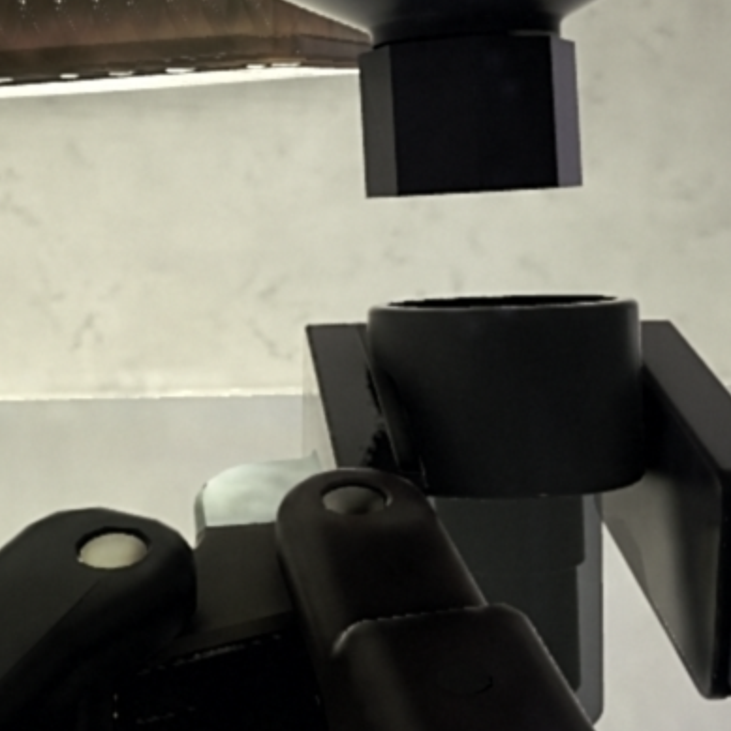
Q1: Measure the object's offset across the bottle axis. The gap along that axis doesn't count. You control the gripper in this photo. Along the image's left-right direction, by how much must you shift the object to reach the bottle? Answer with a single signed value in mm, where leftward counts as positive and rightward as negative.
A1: +2.2 mm
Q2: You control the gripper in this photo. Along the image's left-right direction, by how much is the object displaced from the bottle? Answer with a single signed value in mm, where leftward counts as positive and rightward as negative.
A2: -2.2 mm
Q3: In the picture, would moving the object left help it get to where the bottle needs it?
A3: Yes
